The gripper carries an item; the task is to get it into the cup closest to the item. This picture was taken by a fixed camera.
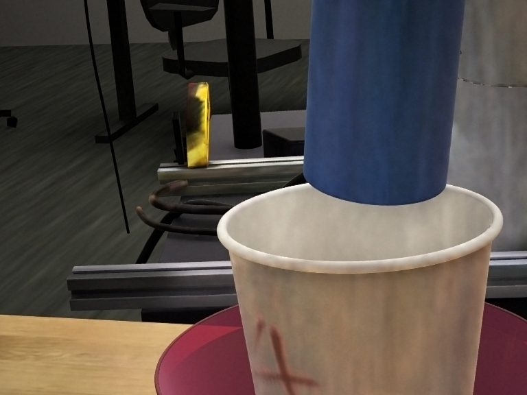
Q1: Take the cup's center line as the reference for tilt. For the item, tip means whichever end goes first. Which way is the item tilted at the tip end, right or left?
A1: Left

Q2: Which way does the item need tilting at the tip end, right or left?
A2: Right

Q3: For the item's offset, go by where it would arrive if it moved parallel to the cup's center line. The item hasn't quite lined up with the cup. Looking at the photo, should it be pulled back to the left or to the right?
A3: It should be pulled back to the left.

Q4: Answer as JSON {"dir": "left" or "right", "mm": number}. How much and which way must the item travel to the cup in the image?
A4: {"dir": "left", "mm": 5}

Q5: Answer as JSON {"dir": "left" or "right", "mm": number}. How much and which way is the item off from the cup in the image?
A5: {"dir": "right", "mm": 5}

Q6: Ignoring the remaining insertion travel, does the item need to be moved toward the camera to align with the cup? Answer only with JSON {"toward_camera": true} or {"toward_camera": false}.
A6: {"toward_camera": false}

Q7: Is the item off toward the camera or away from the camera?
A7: toward the camera

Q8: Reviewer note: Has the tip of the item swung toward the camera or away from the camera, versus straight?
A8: The tip has swung 5° away from the camera.
